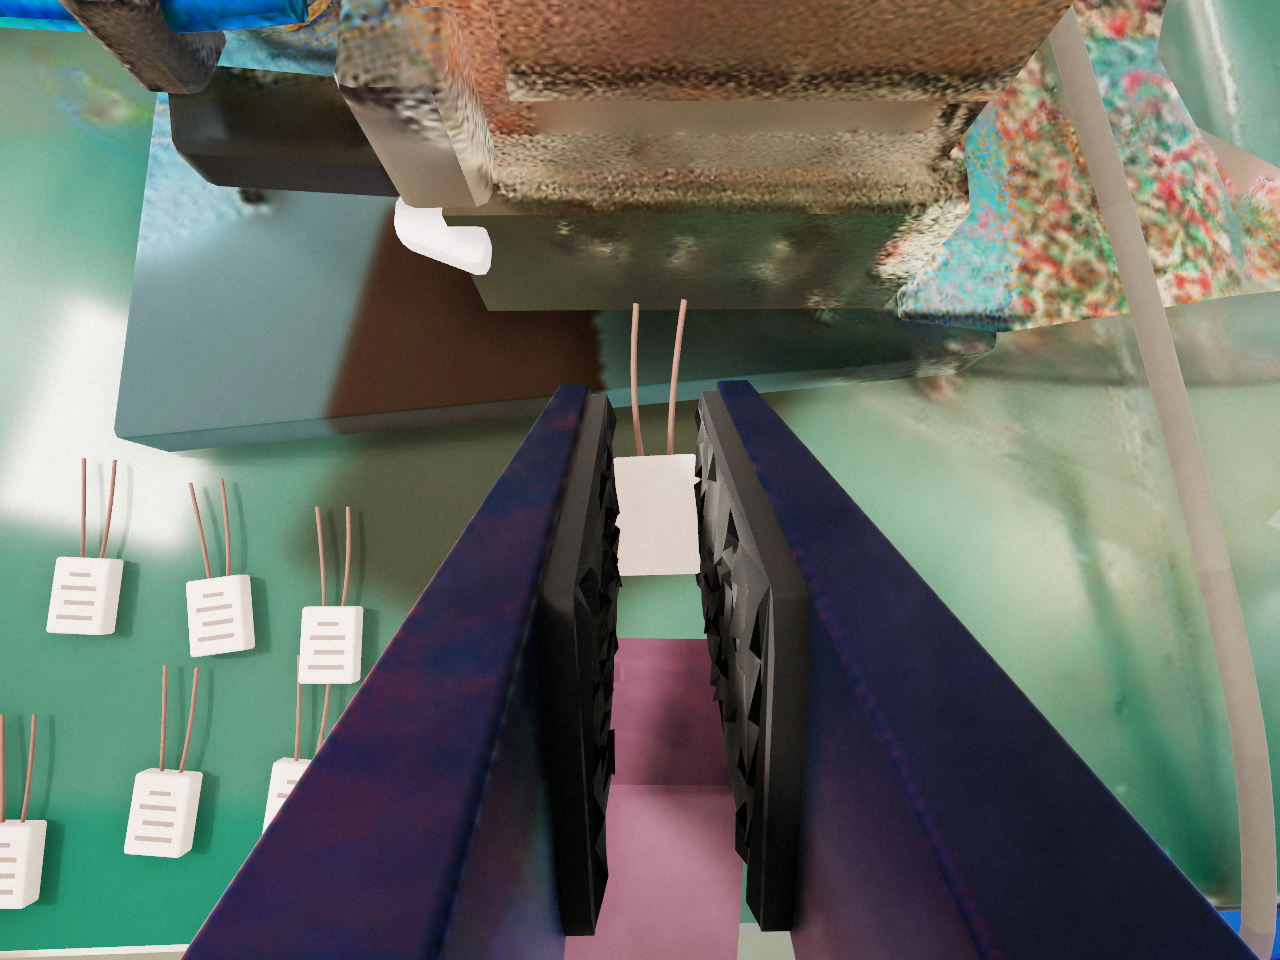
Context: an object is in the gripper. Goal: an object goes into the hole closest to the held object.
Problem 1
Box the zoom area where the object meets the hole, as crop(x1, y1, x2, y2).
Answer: crop(350, 260, 950, 860)
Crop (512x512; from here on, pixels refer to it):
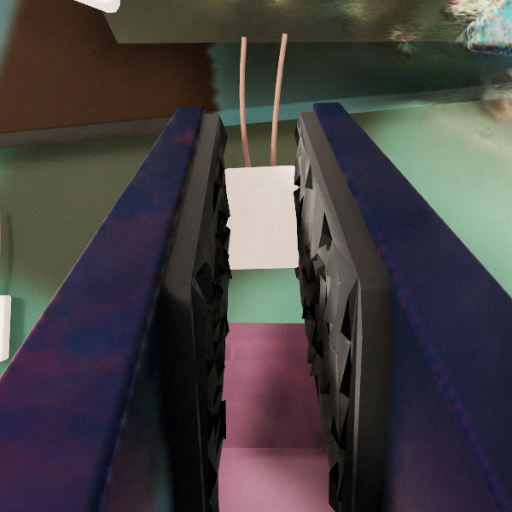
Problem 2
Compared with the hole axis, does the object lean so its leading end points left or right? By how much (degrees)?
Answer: 3° right
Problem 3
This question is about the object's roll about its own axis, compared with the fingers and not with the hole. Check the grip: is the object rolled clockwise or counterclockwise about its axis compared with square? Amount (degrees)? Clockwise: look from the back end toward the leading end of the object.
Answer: 8° clockwise
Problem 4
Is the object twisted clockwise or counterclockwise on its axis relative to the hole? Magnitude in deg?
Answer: 10° clockwise
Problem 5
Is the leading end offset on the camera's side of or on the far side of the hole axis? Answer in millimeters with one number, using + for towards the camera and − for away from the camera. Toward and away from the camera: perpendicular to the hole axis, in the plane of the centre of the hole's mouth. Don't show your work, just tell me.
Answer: 2.9
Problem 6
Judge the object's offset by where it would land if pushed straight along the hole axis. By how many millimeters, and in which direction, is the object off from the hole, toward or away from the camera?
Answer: 2.9 mm toward the camera
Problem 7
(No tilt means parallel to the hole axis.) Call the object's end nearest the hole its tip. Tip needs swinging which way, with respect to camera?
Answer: Away from the camera.
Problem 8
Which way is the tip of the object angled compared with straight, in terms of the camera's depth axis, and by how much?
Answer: Toward the camera, 19°
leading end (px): (264, 268)
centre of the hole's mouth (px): (197, 351)
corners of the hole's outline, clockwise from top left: (162, 342), (234, 343), (234, 360), (158, 359)
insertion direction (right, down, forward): [-0.02, 0.97, 0.24]
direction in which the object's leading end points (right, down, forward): [0.03, 1.00, -0.08]
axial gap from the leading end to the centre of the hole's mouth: 14.9 mm
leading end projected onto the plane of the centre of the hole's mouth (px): (261, 361)
